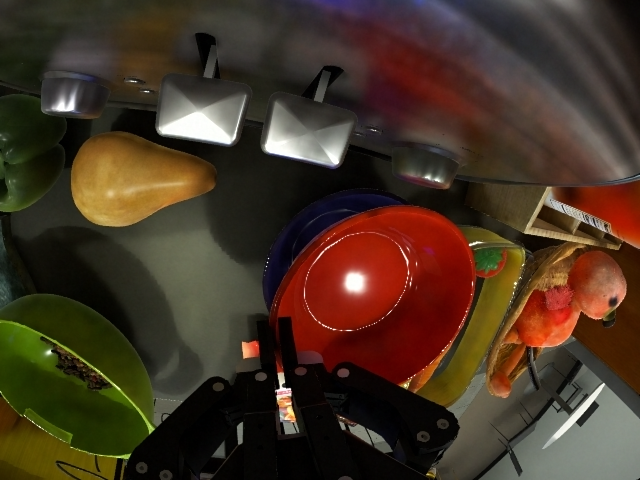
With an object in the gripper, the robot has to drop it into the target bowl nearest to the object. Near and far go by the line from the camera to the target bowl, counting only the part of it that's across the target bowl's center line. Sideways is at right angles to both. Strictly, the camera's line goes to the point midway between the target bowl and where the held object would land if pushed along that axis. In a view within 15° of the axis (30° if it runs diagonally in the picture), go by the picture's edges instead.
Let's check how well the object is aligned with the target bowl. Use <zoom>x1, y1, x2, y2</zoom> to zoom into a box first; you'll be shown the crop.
<zoom>270, 160, 580, 470</zoom>
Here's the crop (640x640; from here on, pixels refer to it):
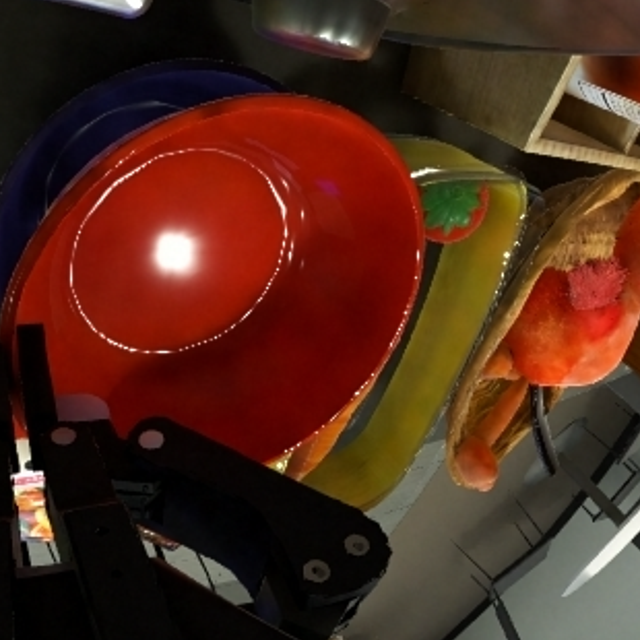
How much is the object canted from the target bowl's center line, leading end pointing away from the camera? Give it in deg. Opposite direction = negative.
2
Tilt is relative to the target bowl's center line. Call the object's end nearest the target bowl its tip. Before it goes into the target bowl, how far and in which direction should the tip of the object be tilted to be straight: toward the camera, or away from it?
2° toward the camera
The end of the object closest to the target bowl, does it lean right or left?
It leans left.
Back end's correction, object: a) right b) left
b
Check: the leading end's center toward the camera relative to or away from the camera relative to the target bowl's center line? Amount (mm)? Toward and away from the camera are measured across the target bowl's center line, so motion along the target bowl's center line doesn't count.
toward, 0.5 mm
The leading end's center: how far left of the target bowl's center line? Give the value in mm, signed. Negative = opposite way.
0.1
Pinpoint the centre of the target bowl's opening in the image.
(179, 250)
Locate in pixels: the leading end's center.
(184, 257)
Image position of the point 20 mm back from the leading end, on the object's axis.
(205, 285)
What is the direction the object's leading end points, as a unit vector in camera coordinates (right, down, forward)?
[-0.25, -0.33, 0.91]
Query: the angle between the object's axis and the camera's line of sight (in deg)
36°
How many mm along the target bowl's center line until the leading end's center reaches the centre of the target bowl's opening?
6.0 mm
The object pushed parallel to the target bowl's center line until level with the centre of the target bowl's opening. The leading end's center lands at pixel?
(178, 249)
